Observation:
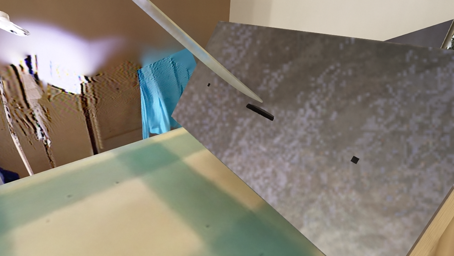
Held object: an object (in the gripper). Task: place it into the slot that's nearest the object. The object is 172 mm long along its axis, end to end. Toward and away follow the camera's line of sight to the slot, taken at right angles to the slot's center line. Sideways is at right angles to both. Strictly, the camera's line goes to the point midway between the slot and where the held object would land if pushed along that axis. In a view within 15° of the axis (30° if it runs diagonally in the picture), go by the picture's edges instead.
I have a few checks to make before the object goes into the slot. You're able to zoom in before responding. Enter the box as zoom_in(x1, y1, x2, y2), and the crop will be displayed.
zoom_in(100, 0, 280, 180)
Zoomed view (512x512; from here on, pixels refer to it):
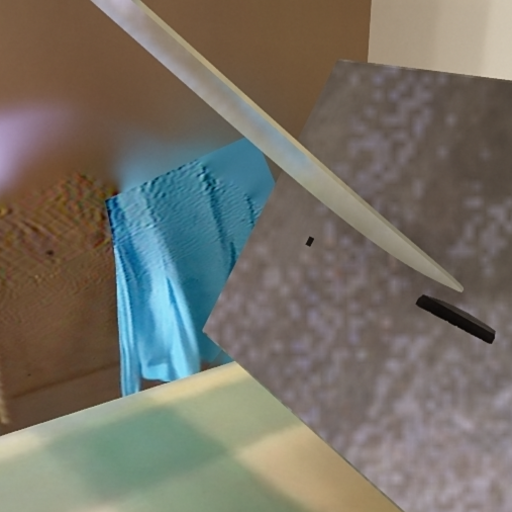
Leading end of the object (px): (446, 284)
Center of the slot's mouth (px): (454, 315)
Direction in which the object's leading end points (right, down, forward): [0.61, 0.31, 0.73]
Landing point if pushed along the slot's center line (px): (459, 291)
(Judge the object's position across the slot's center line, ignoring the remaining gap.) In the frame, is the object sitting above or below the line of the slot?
Above
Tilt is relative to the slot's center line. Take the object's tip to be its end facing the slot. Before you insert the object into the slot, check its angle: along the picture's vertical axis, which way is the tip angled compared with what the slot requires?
Down
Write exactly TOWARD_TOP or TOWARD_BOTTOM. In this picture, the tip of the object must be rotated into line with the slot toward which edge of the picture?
TOWARD_TOP
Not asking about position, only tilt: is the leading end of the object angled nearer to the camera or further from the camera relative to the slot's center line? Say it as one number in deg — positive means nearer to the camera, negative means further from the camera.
-3
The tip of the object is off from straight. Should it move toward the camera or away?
toward
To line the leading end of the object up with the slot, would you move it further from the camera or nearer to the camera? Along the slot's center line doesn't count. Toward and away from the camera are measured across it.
Nearer
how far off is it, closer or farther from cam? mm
farther, 1.7 mm
